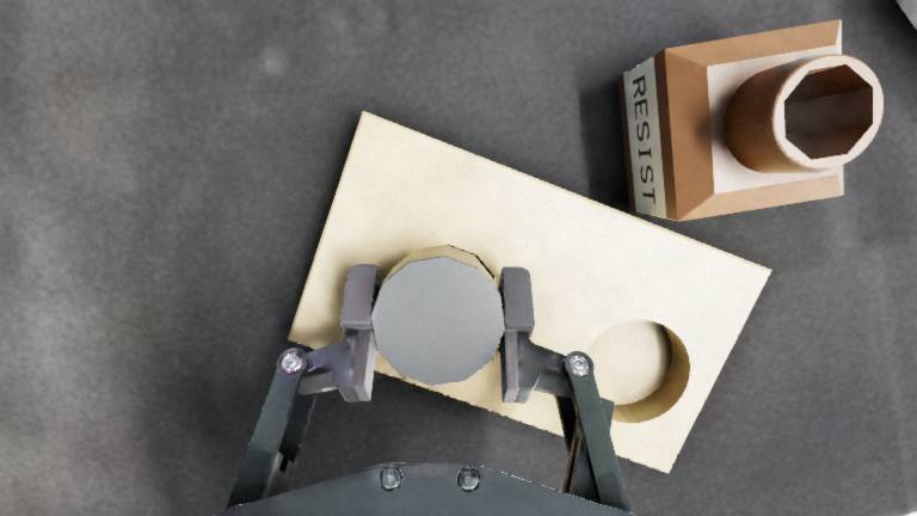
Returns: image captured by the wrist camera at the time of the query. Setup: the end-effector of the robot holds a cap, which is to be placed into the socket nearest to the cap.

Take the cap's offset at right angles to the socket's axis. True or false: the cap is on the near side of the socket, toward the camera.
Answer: True
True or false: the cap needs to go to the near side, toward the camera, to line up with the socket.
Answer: False
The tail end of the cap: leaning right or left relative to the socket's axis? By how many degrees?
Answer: 0°
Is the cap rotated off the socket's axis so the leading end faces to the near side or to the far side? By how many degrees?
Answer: Far side, 1°
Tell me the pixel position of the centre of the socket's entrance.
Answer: (442, 302)
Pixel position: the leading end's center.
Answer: (440, 301)
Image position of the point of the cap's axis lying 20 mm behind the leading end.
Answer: (438, 320)
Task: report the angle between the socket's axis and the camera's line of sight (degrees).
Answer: 16°
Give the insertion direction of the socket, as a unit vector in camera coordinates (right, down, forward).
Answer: [0.00, -0.18, 0.98]
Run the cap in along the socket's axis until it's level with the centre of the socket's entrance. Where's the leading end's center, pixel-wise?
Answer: (441, 293)
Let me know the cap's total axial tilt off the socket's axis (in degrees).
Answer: 1°
